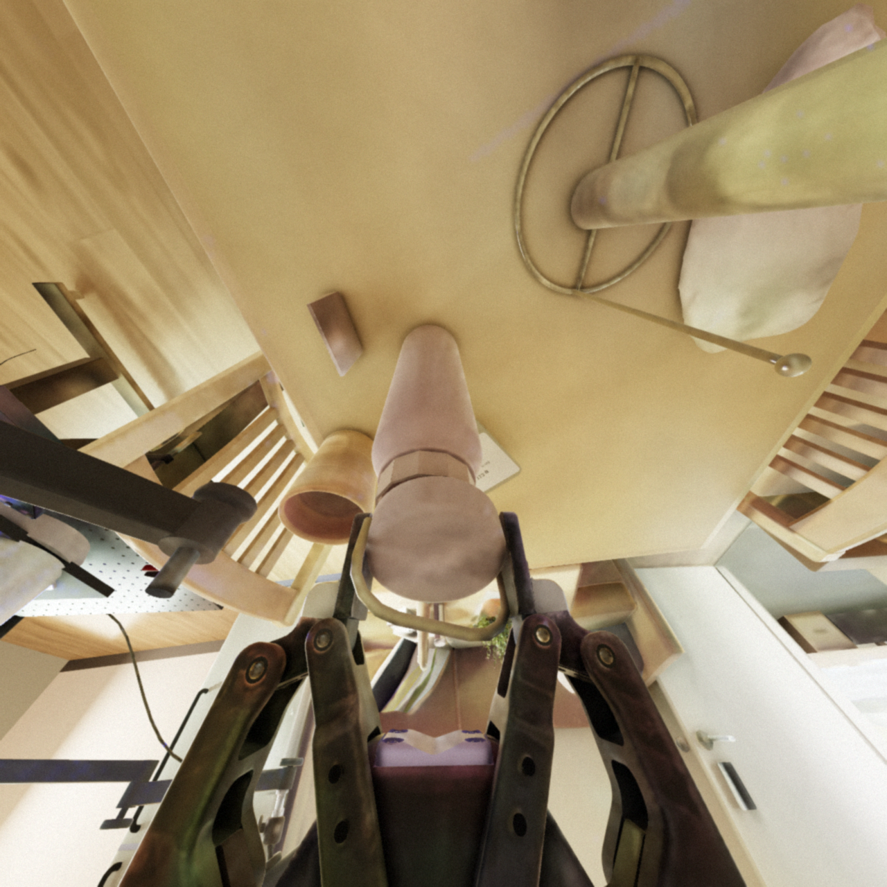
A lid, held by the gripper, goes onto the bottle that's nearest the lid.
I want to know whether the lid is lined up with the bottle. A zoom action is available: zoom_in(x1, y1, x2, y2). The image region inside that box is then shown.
zoom_in(290, 370, 580, 660)
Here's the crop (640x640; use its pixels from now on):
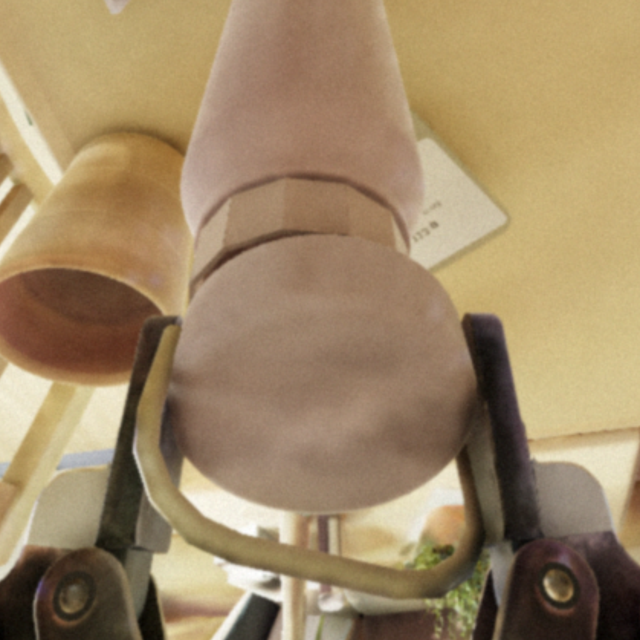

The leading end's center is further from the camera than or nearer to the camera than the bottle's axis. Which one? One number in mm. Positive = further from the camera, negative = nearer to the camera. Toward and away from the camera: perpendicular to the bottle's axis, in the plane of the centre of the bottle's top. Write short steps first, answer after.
Leading end at [322, 347], bottle at [301, 313]
Gap along the axis ≈ 11.5 mm
Pushed straight on, it lands at [321, 305]
Its miss has a component of 7.8 px nearer to the camera
Scale that way ≈ 2.84 px/mm
Offset = 7.8 / 2.84 = 2.7 mm
=> -2.7

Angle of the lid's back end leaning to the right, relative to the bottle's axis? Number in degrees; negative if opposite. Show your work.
Leading end at [322, 347]
30 mm back along its center line: [321, 479]
If it were straight, that would be at [324, 494]
The difference has a component of 3.5 px to the left
At about 5.84 px/mm, that's 3.5 / 5.84 = 0.6 mm
Its back end leans asin(0.6 / 30) = 1° that way, so its leading end points to the right
=> -1

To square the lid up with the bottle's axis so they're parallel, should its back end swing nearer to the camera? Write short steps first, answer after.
If it were straight, the lid would be seen about 54° from end-on
It's seen about 45° from end-on
Its back end leans 54 - 45 = 9° nearer to the camera, so its leading end points further from the camera
=> No

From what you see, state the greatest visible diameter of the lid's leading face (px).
279

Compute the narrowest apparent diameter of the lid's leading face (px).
206

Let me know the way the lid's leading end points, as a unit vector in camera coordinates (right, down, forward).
[-0.02, -0.47, 0.88]
